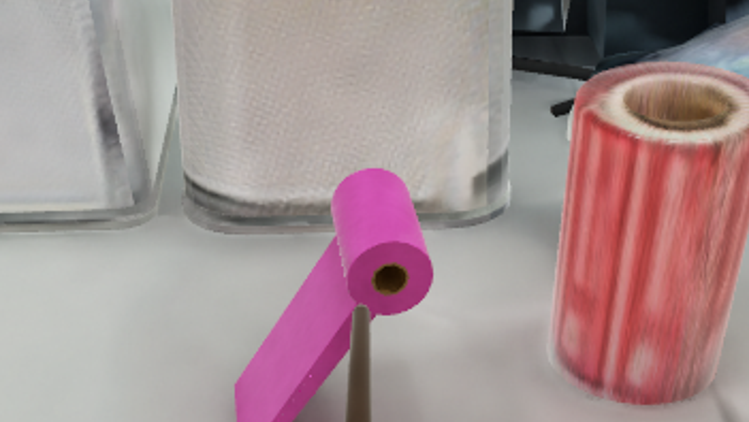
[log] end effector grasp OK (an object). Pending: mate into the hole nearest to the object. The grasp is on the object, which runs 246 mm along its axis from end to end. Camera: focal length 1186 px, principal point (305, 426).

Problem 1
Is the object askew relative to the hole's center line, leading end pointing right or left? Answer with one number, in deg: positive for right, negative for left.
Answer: +5
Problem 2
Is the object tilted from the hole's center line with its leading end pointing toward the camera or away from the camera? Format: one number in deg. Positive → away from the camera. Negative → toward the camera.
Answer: +11
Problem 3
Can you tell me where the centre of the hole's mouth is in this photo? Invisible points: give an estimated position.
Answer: (390, 279)
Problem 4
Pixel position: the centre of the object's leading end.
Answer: (361, 310)
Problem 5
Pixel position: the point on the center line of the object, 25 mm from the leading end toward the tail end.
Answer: (360, 355)
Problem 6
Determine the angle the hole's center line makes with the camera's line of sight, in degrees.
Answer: 33
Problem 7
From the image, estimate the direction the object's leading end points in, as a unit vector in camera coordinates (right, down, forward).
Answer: [0.05, -0.49, 0.87]
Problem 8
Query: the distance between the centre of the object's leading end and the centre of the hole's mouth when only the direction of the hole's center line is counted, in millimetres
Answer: 10.4
